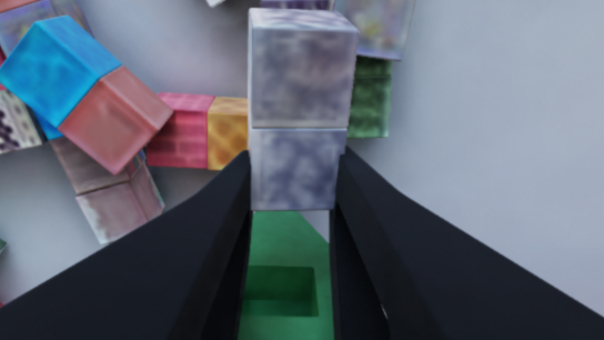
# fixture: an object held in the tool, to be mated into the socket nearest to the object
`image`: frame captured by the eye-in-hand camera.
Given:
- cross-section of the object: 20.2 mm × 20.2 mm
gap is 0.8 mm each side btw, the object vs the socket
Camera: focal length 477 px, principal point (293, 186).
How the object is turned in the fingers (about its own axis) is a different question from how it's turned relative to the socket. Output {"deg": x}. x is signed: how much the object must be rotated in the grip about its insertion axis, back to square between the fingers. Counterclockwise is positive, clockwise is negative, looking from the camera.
{"deg": -7}
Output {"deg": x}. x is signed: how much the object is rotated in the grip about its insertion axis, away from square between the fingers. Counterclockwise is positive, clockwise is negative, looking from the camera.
{"deg": 7}
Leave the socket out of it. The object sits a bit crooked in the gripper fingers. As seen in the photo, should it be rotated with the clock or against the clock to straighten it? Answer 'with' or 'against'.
with
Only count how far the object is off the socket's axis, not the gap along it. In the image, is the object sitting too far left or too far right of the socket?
Right
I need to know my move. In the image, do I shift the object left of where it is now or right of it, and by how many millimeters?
Left of it, 2.3 mm
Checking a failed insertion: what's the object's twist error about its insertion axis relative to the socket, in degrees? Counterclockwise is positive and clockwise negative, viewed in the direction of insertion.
6°
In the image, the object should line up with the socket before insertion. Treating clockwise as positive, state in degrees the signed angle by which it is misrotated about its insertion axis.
-6°
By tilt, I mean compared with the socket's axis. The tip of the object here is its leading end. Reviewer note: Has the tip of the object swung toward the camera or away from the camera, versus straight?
The tip has swung 5° away from the camera.
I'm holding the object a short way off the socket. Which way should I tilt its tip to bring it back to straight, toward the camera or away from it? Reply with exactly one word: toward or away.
toward
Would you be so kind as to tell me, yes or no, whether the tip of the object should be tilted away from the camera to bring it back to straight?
No
